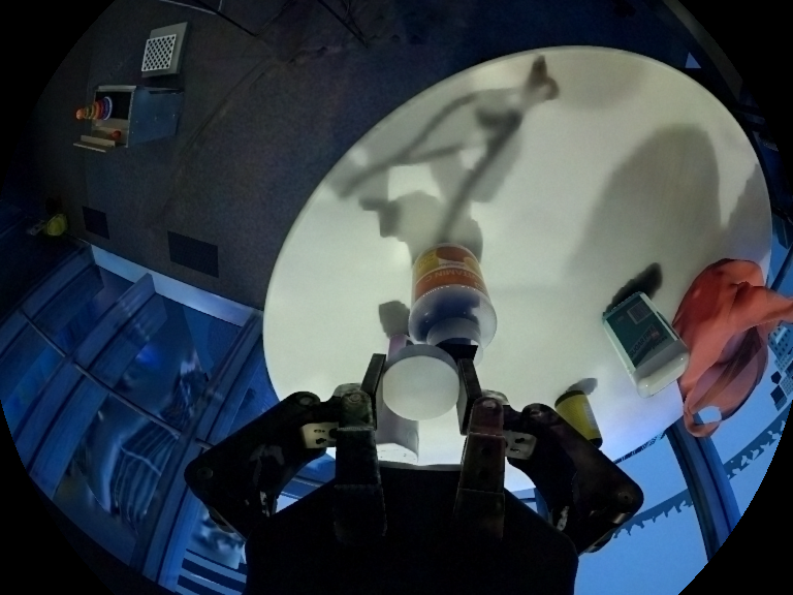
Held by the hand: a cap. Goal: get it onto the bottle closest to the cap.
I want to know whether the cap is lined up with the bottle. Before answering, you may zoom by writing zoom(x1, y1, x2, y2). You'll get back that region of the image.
zoom(280, 280, 500, 500)
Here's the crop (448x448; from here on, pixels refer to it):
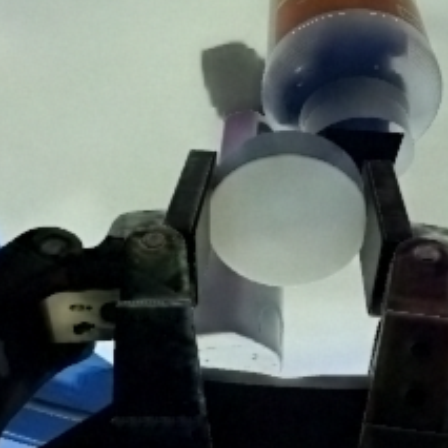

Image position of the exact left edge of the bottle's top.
[302, 160]

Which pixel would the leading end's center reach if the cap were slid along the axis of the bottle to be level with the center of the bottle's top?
[288, 155]

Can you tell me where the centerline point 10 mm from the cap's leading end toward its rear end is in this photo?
[287, 220]

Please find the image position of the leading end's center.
[287, 199]

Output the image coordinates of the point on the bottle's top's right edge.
[415, 153]

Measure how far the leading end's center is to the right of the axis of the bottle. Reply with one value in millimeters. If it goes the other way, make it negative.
-19.5

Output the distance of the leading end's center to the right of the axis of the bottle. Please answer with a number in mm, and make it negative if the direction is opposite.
-19.5

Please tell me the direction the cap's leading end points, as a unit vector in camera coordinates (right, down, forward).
[0.09, -0.26, 0.96]

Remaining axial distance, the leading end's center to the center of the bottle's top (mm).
15.2 mm

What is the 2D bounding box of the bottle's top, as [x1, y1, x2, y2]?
[303, 116, 414, 192]

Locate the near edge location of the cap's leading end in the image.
[281, 130]

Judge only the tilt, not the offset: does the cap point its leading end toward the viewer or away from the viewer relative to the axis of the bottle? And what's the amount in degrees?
Away, 21°

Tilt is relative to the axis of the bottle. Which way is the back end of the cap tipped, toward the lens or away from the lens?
Toward the lens

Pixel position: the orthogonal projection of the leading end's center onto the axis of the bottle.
[363, 200]

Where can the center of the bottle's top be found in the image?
[359, 157]
